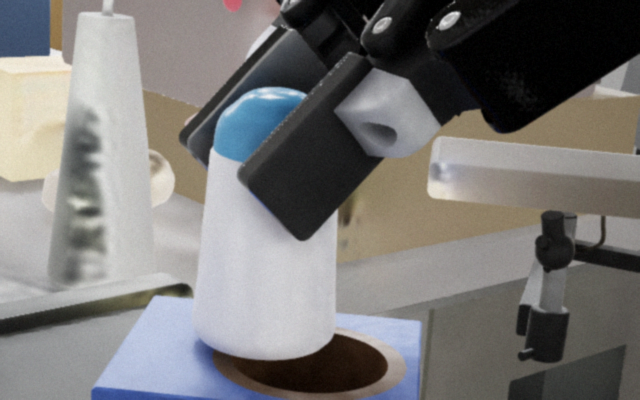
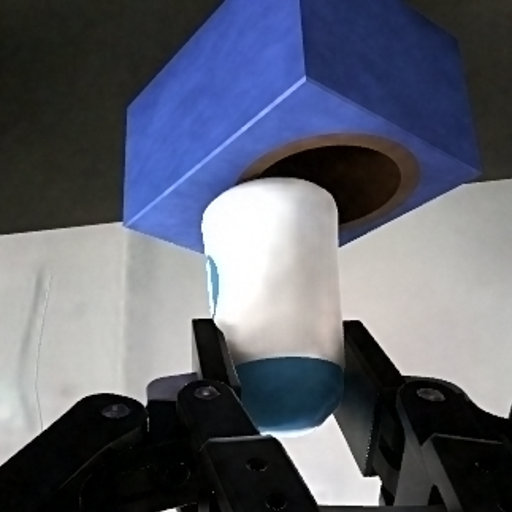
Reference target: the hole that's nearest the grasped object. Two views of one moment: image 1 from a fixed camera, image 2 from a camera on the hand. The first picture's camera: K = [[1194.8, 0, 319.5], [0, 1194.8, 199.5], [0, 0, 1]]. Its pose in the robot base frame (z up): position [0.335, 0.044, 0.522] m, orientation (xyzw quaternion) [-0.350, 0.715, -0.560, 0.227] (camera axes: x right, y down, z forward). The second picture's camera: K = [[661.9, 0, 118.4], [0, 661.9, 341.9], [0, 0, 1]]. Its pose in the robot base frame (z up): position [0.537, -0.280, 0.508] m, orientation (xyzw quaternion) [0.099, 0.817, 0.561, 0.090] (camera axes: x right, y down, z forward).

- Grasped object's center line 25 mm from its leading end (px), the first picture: [269, 236]
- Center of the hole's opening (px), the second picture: [323, 190]

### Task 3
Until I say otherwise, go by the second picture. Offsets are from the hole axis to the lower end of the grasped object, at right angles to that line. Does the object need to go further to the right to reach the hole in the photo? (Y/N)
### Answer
Y

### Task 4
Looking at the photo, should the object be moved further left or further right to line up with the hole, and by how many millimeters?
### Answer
Further right, 14 mm
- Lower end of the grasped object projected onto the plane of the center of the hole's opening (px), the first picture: [262, 342]

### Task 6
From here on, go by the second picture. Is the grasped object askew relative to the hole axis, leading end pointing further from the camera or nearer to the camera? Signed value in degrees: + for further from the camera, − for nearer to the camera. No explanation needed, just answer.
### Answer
-1
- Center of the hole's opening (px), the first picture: [309, 359]
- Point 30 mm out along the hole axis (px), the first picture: [318, 237]

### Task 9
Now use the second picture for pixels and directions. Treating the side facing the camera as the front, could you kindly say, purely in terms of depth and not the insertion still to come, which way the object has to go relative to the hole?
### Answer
Toward the front
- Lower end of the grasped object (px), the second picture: [267, 210]
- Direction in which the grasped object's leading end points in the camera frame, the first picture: [-0.08, 0.95, 0.29]
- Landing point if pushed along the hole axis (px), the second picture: [267, 203]
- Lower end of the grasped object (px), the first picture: [262, 334]
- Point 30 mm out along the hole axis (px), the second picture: [332, 298]

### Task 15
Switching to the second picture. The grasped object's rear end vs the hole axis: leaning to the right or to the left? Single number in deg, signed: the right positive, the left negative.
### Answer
1

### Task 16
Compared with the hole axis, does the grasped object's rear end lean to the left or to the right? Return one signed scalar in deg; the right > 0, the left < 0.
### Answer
1
